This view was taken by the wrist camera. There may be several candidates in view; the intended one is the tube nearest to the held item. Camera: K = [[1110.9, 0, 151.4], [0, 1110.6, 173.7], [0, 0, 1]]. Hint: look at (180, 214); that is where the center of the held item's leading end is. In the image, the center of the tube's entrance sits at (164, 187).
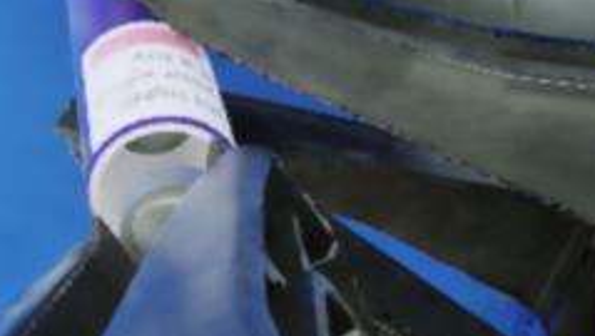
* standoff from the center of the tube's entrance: 6.5 mm
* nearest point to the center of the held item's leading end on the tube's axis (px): (174, 233)
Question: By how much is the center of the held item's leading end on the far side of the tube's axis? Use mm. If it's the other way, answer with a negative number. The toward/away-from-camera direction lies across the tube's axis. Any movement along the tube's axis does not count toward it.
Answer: -1.6
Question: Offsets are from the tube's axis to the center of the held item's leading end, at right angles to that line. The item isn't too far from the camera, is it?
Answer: No, it isn't.
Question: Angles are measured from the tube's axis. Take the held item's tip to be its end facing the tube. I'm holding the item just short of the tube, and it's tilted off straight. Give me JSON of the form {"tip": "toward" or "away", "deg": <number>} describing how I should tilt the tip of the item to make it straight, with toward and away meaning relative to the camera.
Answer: {"tip": "toward", "deg": 8}
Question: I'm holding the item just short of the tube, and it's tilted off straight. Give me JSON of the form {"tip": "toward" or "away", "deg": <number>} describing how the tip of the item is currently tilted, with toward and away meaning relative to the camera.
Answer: {"tip": "away", "deg": 8}
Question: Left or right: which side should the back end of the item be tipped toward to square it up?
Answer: Right
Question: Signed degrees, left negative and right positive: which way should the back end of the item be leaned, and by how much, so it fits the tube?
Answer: +11°
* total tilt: 14 deg
